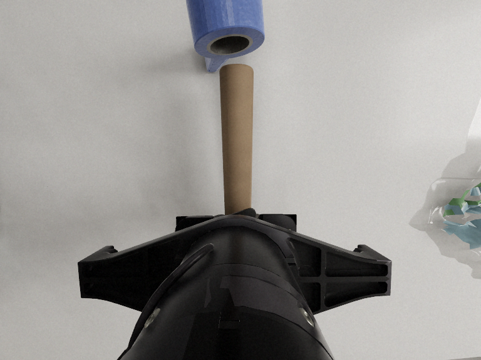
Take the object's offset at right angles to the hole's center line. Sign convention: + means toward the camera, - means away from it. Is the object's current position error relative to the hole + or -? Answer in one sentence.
The error is -.
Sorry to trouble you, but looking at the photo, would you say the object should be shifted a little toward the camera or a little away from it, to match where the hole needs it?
toward
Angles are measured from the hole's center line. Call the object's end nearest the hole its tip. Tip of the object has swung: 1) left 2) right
2
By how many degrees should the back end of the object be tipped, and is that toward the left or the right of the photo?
7°, toward the right.
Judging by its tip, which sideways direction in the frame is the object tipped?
Right
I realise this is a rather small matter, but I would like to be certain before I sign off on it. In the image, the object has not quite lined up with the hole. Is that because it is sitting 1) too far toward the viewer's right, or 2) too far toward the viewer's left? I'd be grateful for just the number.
1
